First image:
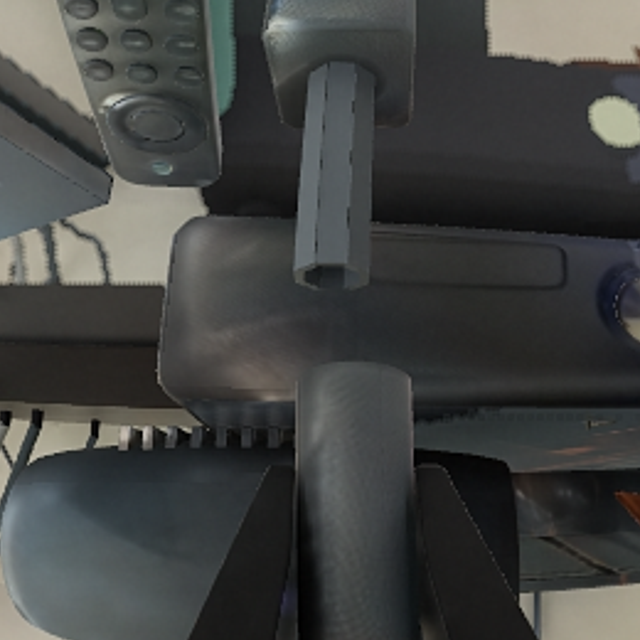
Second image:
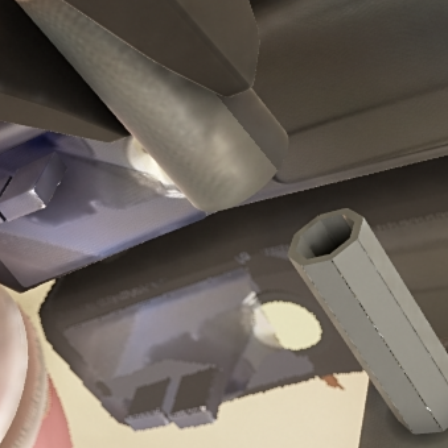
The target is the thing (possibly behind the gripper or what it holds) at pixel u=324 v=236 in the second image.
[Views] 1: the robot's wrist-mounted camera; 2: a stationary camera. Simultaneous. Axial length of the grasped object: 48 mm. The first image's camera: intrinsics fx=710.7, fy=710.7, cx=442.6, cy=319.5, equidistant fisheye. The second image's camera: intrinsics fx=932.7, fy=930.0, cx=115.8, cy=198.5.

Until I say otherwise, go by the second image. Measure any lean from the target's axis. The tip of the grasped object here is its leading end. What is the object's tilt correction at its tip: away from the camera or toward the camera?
The tip needs 6° toward the camera.

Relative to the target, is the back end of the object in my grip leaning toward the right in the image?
No

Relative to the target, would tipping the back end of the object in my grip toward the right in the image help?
Yes

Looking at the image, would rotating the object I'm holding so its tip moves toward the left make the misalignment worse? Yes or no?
No

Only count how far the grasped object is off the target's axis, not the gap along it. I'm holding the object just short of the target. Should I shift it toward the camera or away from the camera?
I should shift it away from the camera.

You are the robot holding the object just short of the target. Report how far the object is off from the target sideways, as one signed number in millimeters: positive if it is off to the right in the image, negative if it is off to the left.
-5 mm

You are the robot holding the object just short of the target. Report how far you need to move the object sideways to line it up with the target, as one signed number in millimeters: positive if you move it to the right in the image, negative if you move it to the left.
+5 mm

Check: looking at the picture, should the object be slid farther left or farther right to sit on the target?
Farther right
